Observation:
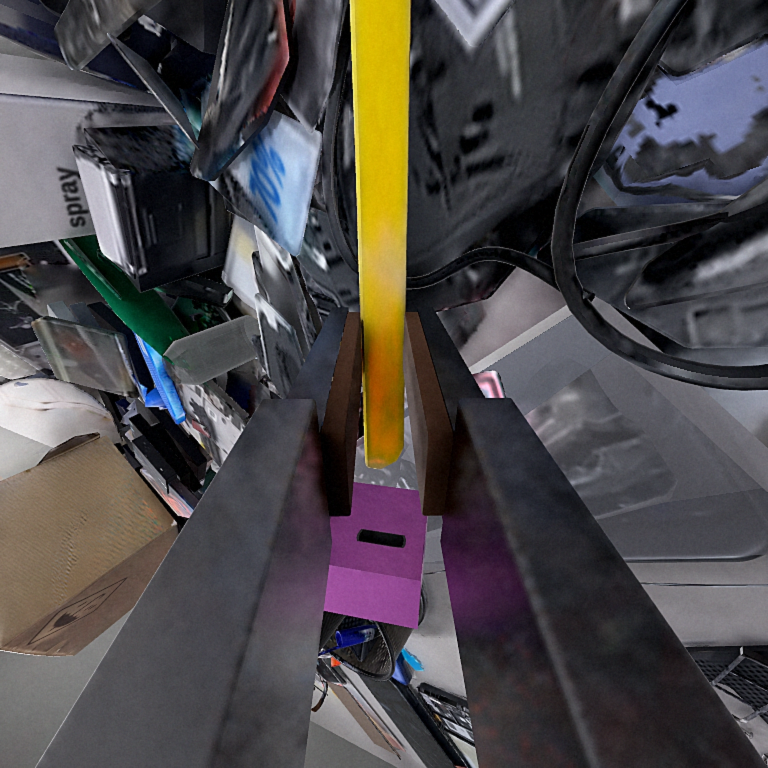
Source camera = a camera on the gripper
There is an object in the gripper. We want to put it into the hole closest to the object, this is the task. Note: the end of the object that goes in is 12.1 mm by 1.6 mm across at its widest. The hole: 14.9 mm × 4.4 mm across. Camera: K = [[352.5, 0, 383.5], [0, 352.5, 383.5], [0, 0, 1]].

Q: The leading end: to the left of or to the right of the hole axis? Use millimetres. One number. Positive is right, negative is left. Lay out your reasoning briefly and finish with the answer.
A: Leading end at [384, 467], hole at [381, 538]
Gap along the axis ≈ 28.6 mm
Pushed straight in, it lands at [385, 528]
Its miss has a component of 4.7 px right
Scale that way ≈ 2.98 px/mm
Offset = 4.7 / 2.98 = 1.6 mm
Final answer: 1.6

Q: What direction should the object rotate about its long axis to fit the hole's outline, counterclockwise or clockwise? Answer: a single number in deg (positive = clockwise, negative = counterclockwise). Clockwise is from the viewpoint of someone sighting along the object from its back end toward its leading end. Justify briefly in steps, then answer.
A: Across its leading end, its midline runs from [371, 471] to [395, 463]
Matched to the hole, that would run from [371, 465] to [397, 469]
So it's rolled about 34° counterclockwise
Final answer: 34

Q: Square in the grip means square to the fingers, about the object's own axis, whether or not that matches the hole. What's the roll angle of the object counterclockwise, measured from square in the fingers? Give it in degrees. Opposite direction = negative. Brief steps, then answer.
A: Across its leading end, its midline runs from [371, 471] to [395, 463]
Square in the fingers, that would run from [370, 467] to [397, 467]
So it's rolled about 23° counterclockwise
Final answer: 23

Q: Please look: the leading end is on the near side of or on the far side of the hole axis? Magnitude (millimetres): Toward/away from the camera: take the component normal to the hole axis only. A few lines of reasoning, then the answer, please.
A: Leading end at [384, 467], hole at [381, 538]
Gap along the axis ≈ 28.6 mm
Pushed straight in, it lands at [385, 528]
Its miss has a component of 10.0 px to the far side
Scale that way ≈ 2.65 px/mm
Offset = 10.0 / 2.65 = 3.8 mm
Final answer: 3.8 mm to the far side
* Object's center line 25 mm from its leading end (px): [383, 396]
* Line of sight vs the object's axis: 46°
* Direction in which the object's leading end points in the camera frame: [0.01, 0.86, 0.51]
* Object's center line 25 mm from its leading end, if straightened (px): [382, 398]
